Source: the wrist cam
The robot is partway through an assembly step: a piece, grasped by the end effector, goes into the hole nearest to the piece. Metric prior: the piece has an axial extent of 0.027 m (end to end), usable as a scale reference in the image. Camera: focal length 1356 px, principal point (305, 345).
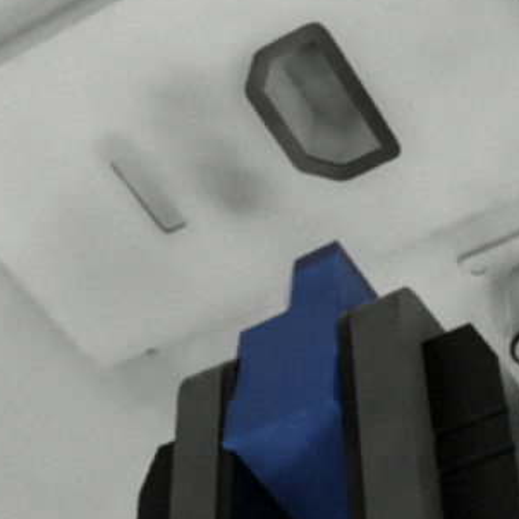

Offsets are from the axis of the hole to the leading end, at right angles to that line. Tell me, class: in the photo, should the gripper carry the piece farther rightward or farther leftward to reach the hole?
It should carry it farther leftward.
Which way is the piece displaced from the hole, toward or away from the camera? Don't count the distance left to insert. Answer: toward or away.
toward
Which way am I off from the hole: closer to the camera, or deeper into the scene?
Closer to the camera.
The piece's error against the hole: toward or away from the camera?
Toward
